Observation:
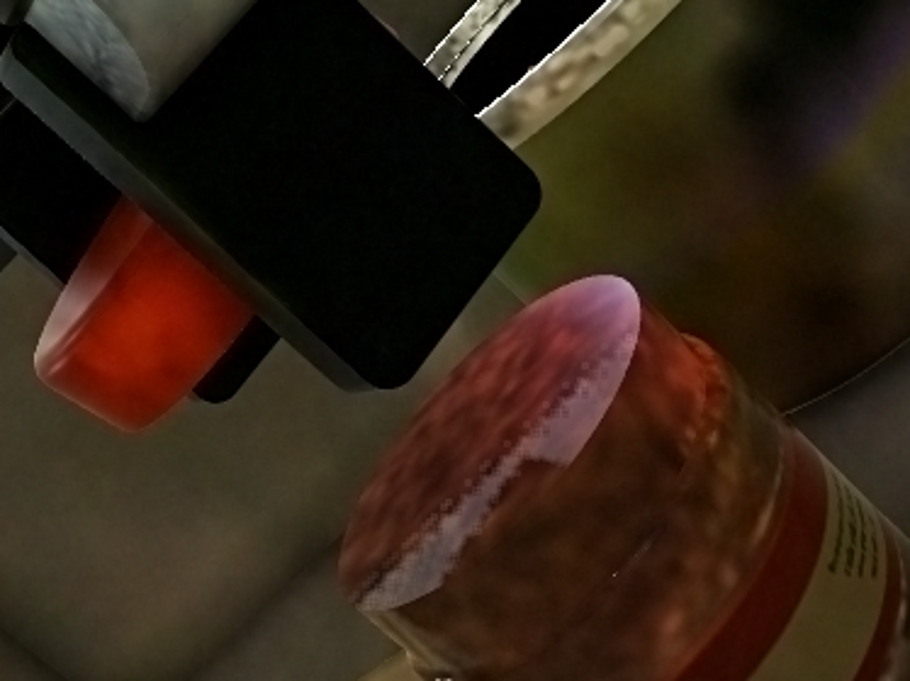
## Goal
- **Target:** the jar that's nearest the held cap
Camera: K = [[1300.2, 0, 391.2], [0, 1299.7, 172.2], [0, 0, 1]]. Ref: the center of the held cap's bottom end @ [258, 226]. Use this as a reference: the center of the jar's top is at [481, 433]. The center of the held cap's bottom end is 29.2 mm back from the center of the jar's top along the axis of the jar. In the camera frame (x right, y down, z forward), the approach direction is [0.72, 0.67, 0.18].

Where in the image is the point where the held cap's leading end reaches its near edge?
[298, 258]

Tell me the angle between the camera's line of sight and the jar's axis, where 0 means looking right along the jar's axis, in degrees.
69°

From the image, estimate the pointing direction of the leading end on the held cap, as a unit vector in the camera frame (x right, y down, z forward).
[0.80, 0.55, 0.24]

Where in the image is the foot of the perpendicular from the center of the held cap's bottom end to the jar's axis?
[257, 228]

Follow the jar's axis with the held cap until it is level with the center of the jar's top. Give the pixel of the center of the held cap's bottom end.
[482, 429]

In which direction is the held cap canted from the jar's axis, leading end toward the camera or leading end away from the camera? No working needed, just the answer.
away

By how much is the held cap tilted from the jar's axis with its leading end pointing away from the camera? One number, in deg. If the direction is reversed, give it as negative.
2

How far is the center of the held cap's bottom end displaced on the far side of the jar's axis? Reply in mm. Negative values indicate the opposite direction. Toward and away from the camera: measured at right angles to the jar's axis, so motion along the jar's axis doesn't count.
0

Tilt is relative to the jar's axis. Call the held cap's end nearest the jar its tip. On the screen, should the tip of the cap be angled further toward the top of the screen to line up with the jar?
No
